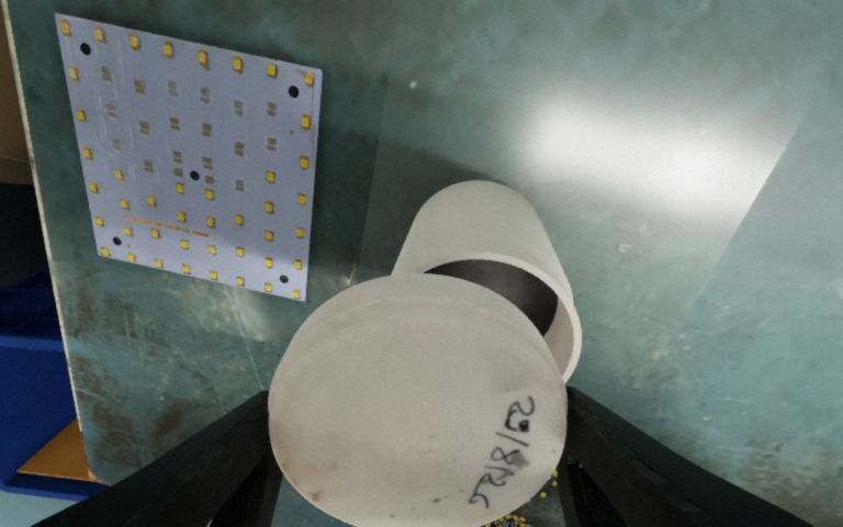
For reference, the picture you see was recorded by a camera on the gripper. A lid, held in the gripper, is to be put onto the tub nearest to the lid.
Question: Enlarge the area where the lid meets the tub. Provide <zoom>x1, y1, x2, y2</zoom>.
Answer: <zoom>160, 27, 660, 527</zoom>
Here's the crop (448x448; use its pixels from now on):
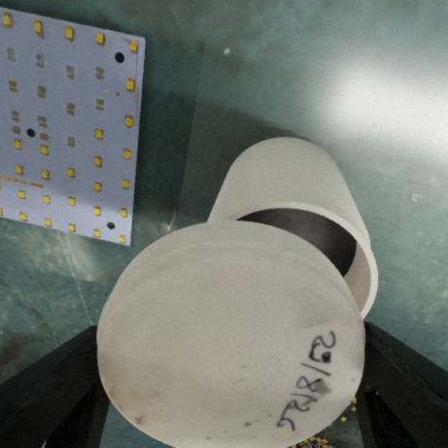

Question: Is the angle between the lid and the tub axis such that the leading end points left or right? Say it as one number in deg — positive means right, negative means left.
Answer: -7

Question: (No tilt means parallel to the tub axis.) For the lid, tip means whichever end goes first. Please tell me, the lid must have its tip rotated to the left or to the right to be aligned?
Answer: To the right.

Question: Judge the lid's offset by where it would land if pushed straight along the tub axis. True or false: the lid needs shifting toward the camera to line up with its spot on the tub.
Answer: True

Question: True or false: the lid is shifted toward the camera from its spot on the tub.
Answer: False

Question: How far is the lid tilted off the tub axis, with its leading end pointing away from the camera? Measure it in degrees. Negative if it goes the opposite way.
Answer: +1

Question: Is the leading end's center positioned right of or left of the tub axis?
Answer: Left

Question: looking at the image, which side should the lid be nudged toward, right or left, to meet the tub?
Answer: right
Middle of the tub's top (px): (283, 284)
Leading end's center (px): (231, 325)
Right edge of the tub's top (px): (377, 294)
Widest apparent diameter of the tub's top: 183 px
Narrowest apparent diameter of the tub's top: 151 px
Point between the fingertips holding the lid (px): (231, 343)
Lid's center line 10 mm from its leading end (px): (231, 355)
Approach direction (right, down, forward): [0.12, -0.43, 0.90]
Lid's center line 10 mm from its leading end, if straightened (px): (226, 355)
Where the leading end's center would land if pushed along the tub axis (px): (237, 289)
